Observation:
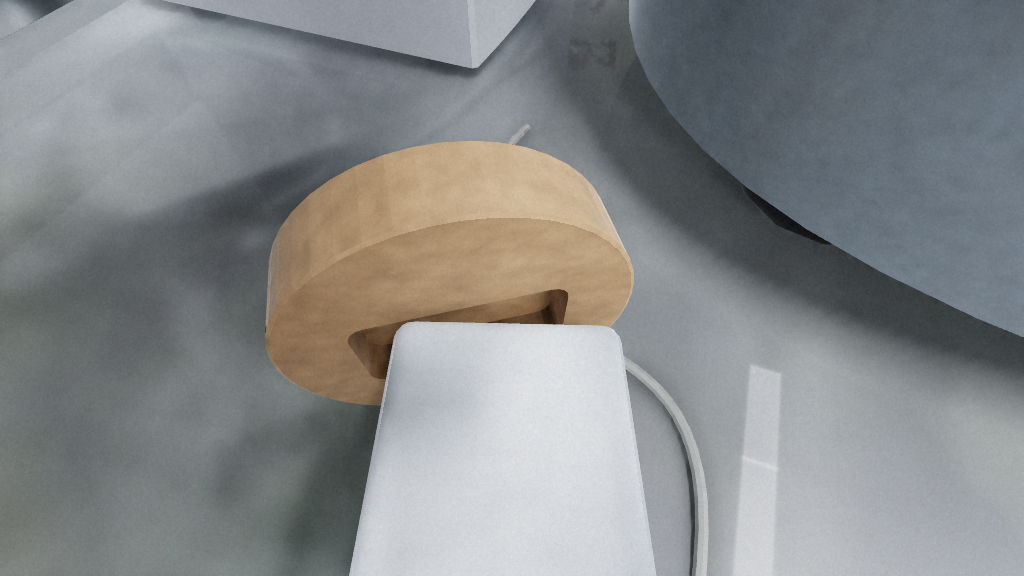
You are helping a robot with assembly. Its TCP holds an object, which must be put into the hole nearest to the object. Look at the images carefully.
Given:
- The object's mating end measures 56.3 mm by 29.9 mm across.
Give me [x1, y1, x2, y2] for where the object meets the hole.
[280, 66, 790, 576]
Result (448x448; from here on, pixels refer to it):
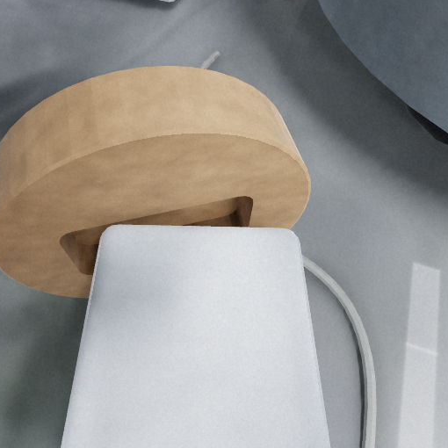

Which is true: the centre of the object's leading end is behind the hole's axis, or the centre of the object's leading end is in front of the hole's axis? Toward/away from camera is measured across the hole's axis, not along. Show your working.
Leading end at (200, 245), hole at (163, 238)
Gap along the axis ≈ 6.6 mm
Pushed straight in, it lands at (195, 226)
Its miss has a component of 3.7 px toward the viewer
Scale that way ≈ 1.43 px/mm
Offset = 3.7 / 1.43 = 2.6 mm
Final answer: In front

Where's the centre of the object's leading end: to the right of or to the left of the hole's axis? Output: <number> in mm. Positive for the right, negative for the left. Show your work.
Leading end at (200, 245), hole at (163, 238)
Gap along the axis ≈ 6.6 mm
Pushed straight in, it lands at (195, 226)
Its miss has a component of 34.1 px to the right
Scale that way ≈ 3.14 px/mm
Offset = 34.1 / 3.14 = 10.9 mm
Final answer: +10.9

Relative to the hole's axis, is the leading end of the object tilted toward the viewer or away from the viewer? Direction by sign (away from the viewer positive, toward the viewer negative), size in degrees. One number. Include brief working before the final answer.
If it were straight, the object would be seen about 65° from end-on
It's seen about 61° from end-on
Its tail end leans 65 - 61 = 4° toward the viewer, so its leading end points away from the viewer
Final answer: +4
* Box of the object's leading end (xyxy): [106, 219, 295, 265]
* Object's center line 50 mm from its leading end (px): (196, 433)
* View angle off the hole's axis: 63 degrees
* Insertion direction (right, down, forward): [-0.24, -0.82, 0.52]
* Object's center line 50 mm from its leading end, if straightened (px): (249, 427)
